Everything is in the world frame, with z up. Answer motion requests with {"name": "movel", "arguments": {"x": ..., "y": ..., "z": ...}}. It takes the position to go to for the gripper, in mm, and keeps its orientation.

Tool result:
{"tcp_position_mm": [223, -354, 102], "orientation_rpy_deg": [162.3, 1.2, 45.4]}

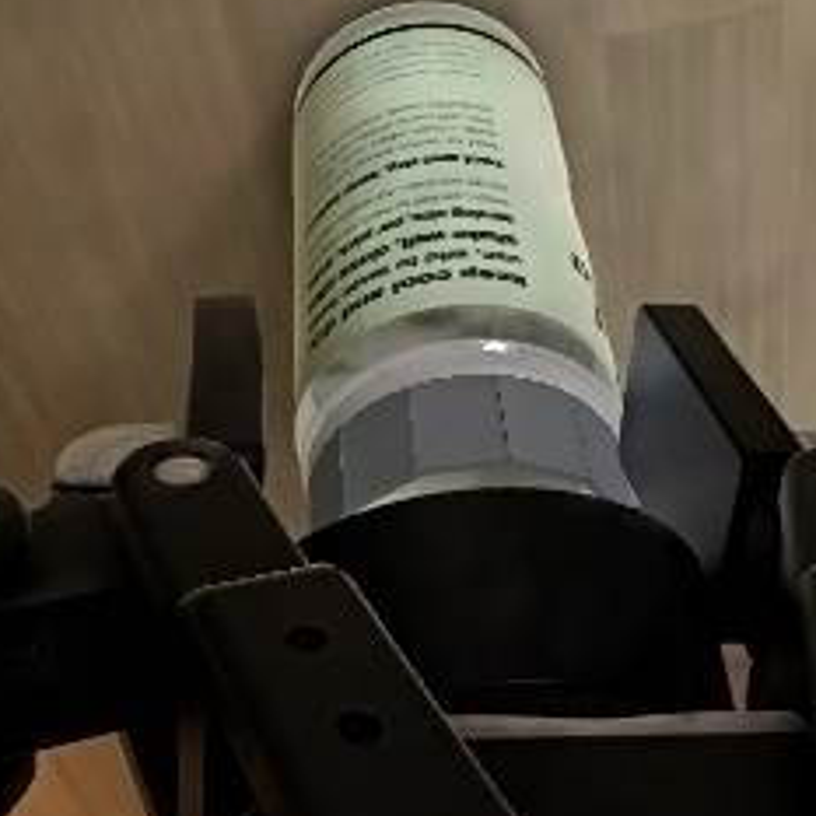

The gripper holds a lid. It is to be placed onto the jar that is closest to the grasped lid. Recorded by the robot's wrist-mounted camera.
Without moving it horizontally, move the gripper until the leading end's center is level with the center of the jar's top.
{"name": "movel", "arguments": {"x": 223, "y": -354, "z": 75}}
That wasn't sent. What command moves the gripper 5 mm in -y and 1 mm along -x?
{"name": "movel", "arguments": {"x": 222, "y": -359, "z": 102}}
